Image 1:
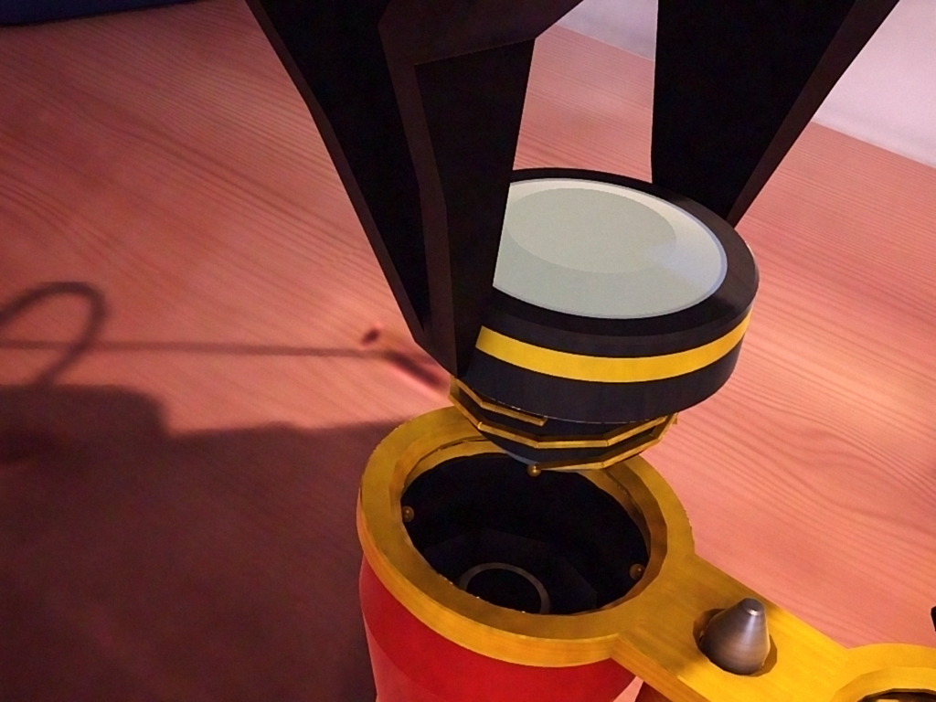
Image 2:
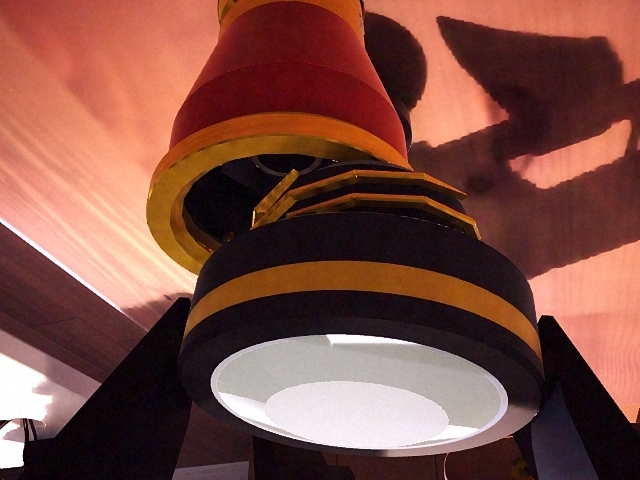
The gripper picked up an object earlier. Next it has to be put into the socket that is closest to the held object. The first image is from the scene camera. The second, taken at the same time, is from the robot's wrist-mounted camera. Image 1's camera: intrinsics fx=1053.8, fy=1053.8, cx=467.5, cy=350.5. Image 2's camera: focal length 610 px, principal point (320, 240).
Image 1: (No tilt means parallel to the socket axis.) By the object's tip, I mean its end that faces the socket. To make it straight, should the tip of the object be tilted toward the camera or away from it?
The tip should be tilted 3° toward the camera.

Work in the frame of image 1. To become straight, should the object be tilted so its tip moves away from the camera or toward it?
It should be tilted so its tip moves toward the camera.

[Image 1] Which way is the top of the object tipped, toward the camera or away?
toward

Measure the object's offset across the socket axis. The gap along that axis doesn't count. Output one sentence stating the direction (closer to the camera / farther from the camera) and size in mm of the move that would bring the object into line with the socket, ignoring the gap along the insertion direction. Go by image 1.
Move it 18.9 mm closer to the camera.

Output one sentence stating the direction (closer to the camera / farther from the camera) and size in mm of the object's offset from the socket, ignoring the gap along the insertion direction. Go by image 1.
The object is 18.9 mm farther from the camera.

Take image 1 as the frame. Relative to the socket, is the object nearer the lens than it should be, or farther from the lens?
Farther

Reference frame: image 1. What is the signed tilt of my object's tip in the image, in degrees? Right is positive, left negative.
5°

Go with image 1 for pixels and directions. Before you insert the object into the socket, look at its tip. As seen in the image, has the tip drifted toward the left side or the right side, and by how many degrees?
The right side, 5 degrees
